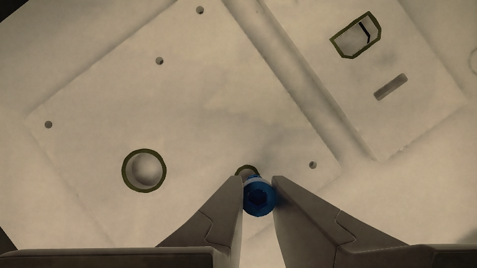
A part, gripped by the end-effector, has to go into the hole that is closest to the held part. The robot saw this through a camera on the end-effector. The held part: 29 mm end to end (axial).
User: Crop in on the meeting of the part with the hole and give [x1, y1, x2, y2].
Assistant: [210, 120, 310, 220]
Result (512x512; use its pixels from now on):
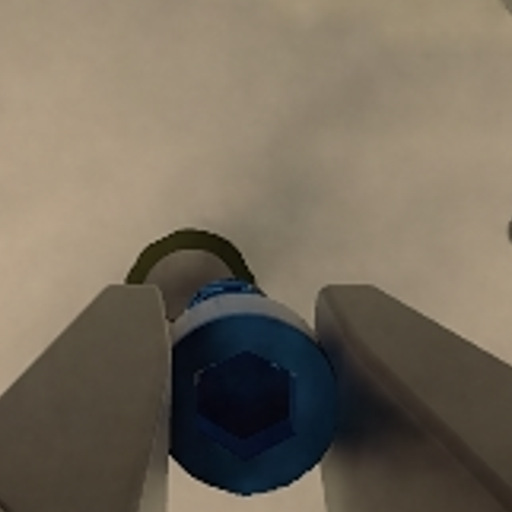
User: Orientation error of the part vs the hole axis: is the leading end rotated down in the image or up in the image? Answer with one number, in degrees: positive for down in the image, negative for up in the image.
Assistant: 1
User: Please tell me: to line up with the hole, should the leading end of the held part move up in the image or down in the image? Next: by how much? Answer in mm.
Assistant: Up, 1.0 mm
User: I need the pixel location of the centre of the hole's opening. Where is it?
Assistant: (189, 297)
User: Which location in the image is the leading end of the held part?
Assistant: (230, 324)
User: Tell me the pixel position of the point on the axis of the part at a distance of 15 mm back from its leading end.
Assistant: (238, 362)
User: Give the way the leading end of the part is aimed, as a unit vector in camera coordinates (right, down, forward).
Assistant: [0.02, -0.02, 1.00]
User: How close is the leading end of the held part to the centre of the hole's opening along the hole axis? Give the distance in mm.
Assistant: Unclear when looking along the axis: roughly 0 to 11 mm. A look from the side would settle it.
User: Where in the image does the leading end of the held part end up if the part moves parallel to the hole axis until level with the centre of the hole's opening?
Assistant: (227, 307)
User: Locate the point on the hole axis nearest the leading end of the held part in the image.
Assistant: (190, 313)
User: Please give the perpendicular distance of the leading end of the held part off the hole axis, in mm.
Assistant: 3.6 mm
